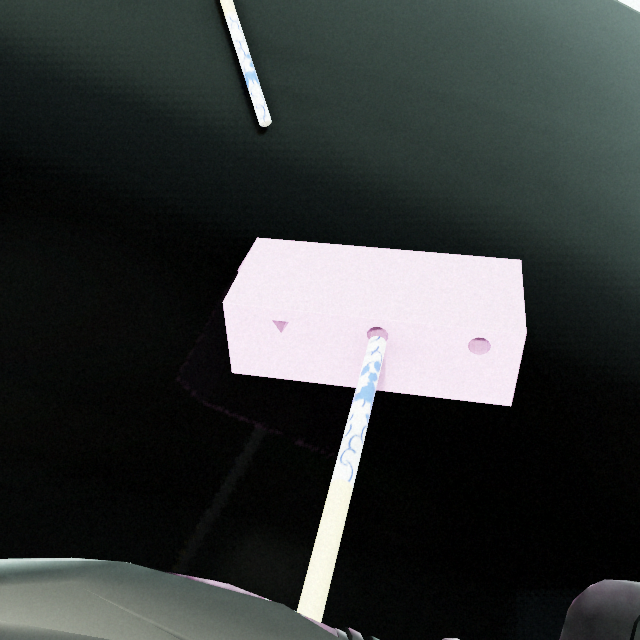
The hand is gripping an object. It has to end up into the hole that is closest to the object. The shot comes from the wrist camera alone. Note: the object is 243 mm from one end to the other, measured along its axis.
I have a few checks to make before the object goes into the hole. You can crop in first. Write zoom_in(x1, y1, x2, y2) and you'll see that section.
zoom_in(320, 300, 420, 400)
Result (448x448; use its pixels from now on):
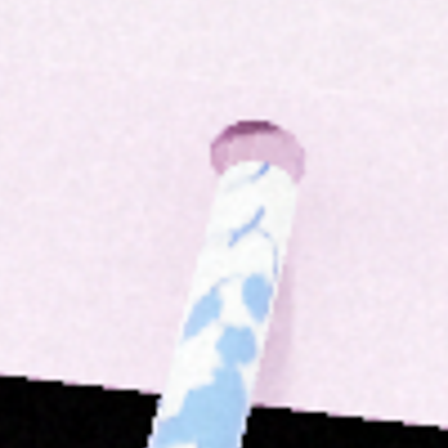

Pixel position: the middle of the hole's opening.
(257, 158)

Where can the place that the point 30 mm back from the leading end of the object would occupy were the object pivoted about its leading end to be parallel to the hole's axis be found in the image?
(213, 412)

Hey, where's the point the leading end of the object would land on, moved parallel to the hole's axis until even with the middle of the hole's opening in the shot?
(261, 178)

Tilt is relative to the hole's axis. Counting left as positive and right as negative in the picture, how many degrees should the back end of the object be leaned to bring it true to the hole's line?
-2°

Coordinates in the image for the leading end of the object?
(259, 187)

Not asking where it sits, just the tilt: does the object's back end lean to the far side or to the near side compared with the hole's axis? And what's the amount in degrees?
0°

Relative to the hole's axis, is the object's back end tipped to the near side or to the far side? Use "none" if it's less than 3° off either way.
none

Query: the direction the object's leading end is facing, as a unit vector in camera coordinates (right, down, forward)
[0.22, -0.59, 0.78]

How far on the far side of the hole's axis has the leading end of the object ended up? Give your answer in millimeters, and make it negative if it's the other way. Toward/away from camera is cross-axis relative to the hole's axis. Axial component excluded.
+2

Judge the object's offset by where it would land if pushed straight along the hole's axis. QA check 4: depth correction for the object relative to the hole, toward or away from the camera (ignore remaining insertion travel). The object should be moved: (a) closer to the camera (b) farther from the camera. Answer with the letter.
a

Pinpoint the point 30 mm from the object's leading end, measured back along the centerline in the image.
(203, 410)
